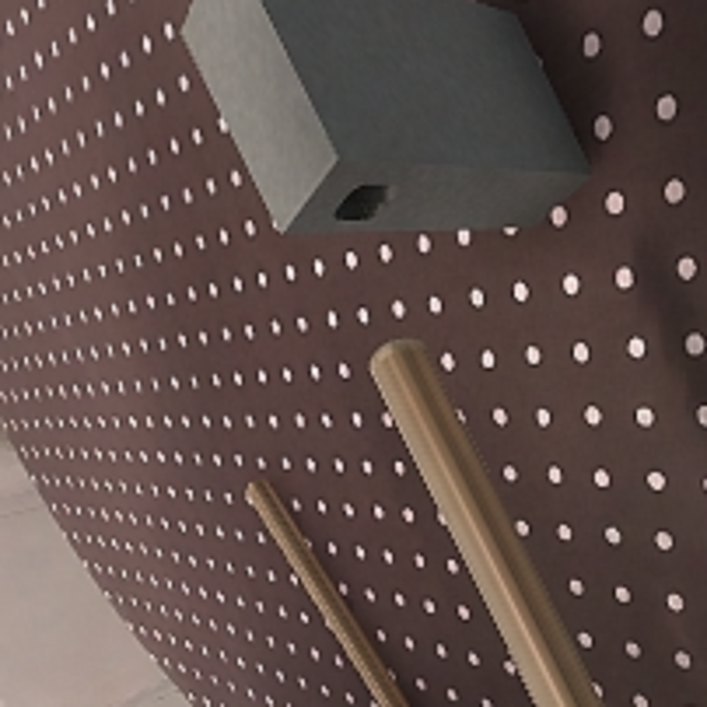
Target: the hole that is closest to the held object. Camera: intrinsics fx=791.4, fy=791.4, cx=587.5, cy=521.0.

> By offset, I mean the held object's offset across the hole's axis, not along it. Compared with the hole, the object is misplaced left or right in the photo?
Left
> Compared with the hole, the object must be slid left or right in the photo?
Right
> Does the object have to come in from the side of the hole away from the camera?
No
